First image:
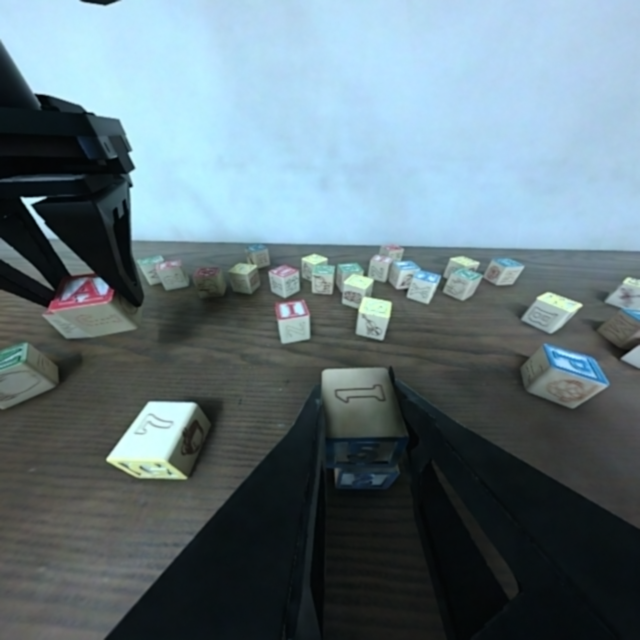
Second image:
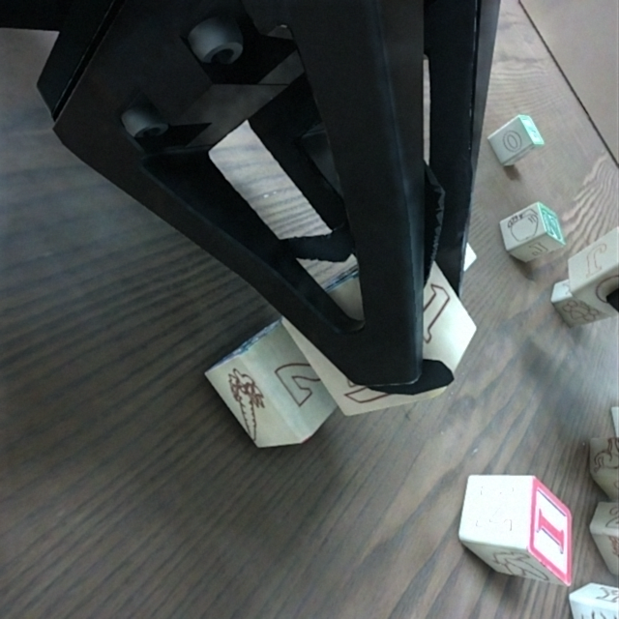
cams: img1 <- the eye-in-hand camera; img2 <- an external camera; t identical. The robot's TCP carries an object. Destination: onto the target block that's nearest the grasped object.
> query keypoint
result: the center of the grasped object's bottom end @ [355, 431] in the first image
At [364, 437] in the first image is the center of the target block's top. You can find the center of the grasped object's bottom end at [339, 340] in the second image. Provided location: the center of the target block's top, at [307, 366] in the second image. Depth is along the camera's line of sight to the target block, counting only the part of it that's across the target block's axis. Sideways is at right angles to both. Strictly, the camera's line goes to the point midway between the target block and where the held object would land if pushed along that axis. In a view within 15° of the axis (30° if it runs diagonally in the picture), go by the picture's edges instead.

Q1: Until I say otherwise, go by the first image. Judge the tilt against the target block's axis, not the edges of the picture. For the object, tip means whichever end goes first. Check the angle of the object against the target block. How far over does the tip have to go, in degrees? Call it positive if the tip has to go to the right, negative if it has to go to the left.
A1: -4°
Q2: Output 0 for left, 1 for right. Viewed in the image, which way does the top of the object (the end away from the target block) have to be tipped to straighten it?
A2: 1
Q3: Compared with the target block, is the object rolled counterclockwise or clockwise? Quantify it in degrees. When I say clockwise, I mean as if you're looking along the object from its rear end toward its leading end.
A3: 0°
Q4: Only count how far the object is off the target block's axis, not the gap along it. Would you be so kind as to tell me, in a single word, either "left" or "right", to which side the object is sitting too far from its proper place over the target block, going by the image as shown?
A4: left
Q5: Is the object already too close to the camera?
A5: Yes
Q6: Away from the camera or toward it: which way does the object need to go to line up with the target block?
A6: away
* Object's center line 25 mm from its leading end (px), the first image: [358, 404]
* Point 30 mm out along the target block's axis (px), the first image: [374, 408]
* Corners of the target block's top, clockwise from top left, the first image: [336, 409], [384, 410], [400, 472], [340, 472]
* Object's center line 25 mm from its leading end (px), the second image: [410, 309]
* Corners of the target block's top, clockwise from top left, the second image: [242, 350], [306, 301], [361, 379], [307, 441]
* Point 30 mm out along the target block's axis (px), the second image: [379, 339]
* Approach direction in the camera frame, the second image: [-0.56, 0.33, 0.76]
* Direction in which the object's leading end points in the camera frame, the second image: [-0.61, 0.35, 0.71]
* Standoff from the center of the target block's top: 11.2 mm
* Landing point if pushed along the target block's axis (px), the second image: [316, 350]
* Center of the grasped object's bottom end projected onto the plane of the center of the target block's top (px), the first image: [353, 441]
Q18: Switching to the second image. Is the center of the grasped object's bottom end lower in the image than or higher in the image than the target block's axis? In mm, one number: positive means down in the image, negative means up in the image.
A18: -3.6
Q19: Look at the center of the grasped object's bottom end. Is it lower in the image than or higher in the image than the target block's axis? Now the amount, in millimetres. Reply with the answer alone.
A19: Higher, 3.6 mm
